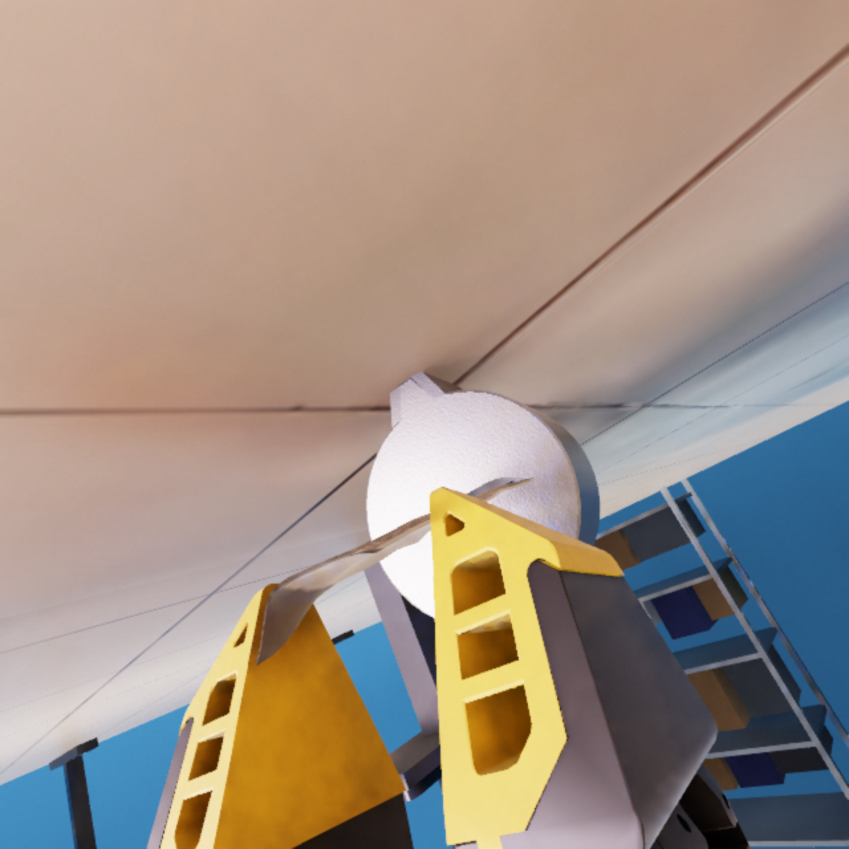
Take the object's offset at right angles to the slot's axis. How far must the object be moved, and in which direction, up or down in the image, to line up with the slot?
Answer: 1 mm up

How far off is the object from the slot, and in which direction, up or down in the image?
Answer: 1 mm down

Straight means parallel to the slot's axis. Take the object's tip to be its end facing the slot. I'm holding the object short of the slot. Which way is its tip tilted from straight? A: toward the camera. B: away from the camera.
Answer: B

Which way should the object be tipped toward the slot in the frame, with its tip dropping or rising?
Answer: dropping

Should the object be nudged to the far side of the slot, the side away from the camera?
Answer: Yes

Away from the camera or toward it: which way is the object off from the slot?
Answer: toward

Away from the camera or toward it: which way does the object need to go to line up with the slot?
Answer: away
